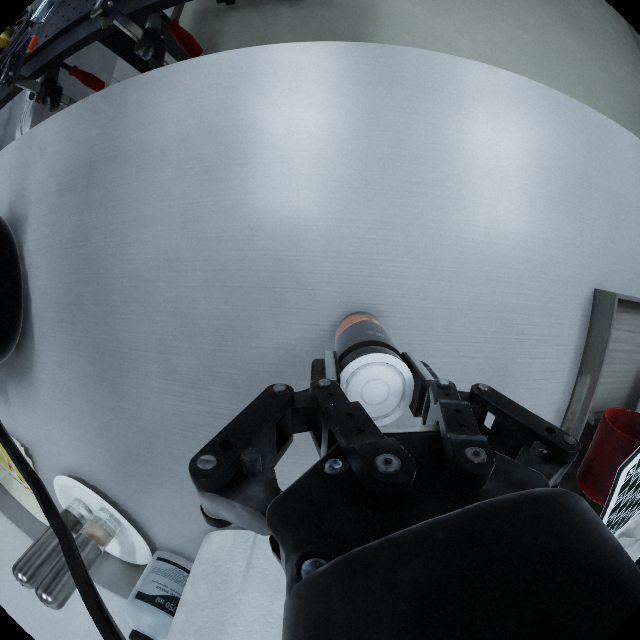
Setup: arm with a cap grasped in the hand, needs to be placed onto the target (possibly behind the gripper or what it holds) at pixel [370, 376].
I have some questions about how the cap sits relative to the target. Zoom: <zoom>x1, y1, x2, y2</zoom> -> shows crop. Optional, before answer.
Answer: <zoom>300, 310, 430, 440</zoom>
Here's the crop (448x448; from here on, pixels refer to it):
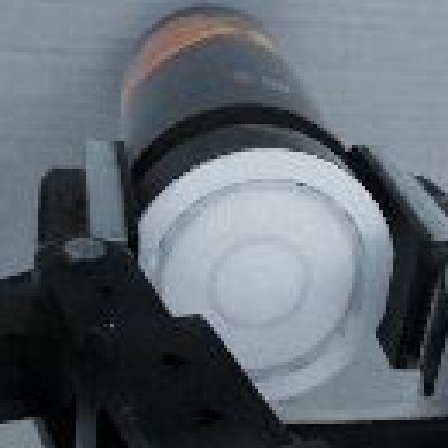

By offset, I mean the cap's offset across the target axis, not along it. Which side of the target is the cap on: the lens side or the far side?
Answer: the far side

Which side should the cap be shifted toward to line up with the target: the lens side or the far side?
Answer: the lens side

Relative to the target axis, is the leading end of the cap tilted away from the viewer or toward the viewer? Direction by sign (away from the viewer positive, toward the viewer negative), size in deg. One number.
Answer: 0

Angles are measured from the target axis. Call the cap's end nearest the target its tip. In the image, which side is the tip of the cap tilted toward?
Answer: Left

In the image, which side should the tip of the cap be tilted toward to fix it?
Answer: Right
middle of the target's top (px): (242, 228)
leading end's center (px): (245, 250)
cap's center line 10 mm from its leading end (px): (256, 276)
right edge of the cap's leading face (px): (369, 214)
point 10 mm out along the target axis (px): (248, 254)
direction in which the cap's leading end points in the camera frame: [0.00, -0.19, 0.98]
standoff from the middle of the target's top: 3.2 mm
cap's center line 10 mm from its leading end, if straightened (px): (251, 278)
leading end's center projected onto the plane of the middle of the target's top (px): (243, 241)
